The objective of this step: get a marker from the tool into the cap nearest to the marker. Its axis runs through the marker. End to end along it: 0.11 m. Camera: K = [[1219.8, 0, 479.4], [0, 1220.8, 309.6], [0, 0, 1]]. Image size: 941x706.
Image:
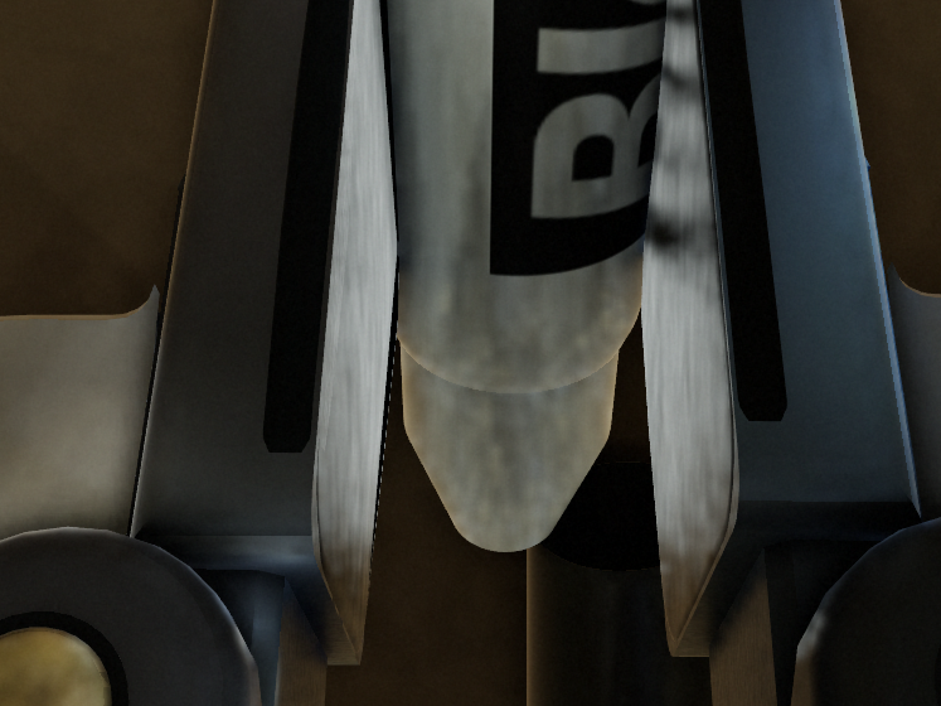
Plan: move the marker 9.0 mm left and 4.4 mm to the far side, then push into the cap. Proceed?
No. That move goes the wrong way. Tilt the marker's back end 6° left and 14° to the far side, pivoting on its leading end. Move the marker 9.0 mm right and 4.4 mm to the far side. Then push it straight in.
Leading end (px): (504, 510)
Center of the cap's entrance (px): (623, 515)
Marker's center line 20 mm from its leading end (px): (510, 300)
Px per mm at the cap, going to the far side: 7.4
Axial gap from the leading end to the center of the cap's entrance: 4.5 mm
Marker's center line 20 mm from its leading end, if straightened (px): (476, 264)
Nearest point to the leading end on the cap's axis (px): (620, 467)
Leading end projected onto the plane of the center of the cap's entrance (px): (510, 558)
